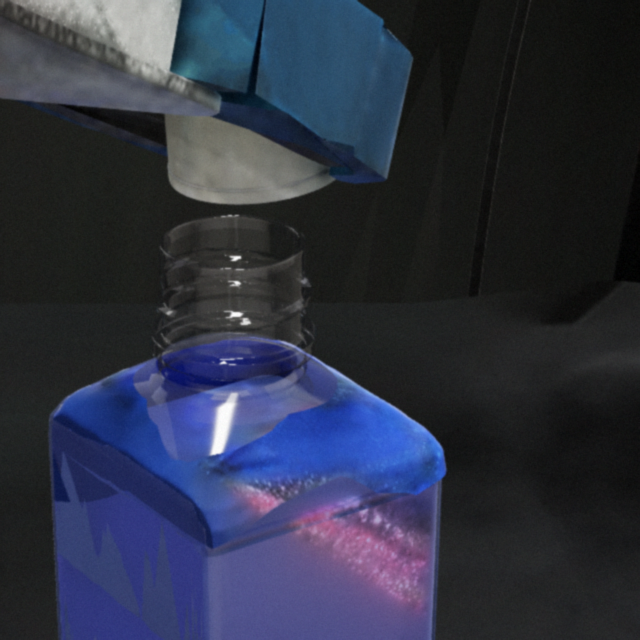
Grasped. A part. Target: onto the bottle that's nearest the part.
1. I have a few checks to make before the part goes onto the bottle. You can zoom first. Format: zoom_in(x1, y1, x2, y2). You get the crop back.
zoom_in(50, 0, 420, 370)
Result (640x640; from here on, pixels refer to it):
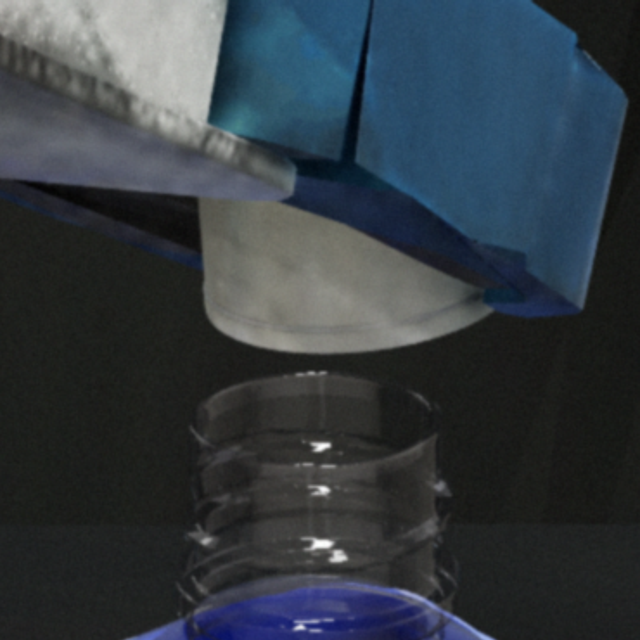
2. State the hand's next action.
Tilt the part's tail end 5 degrees to the right, pivoting on its lower end. Move the part 6.0 mm to the left and 4.1 mm toward the viewer. Then slide it straight on.
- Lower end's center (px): [360, 292]
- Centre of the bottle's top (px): [315, 415]
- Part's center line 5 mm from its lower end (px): [356, 257]
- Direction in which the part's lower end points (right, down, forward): [0.09, 0.90, 0.44]
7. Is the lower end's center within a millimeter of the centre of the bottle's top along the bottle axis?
No
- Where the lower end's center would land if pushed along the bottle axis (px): [360, 403]
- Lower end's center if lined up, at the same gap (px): [314, 304]
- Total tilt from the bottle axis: 6 degrees
